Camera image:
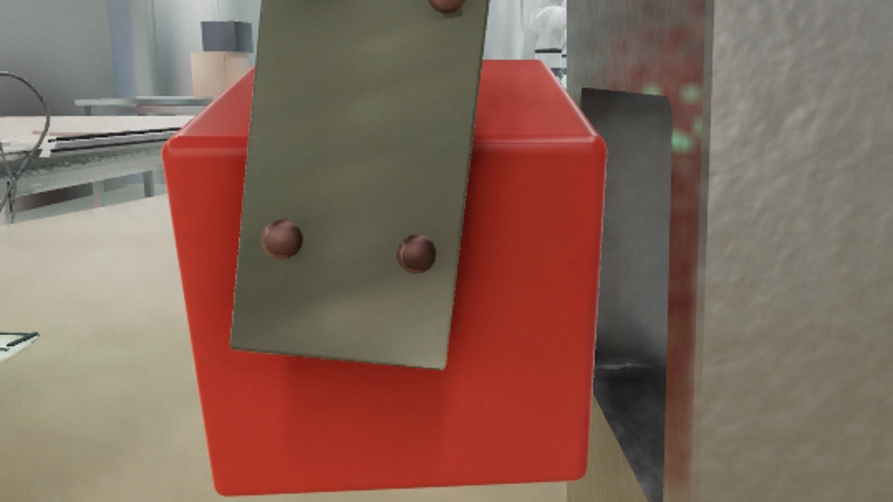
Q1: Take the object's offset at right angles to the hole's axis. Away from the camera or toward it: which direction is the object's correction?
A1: Toward the camera.
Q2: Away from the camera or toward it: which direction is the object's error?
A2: Away from the camera.
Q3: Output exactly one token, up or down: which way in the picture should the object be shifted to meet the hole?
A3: down
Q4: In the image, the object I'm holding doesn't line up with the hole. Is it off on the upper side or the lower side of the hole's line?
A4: upper
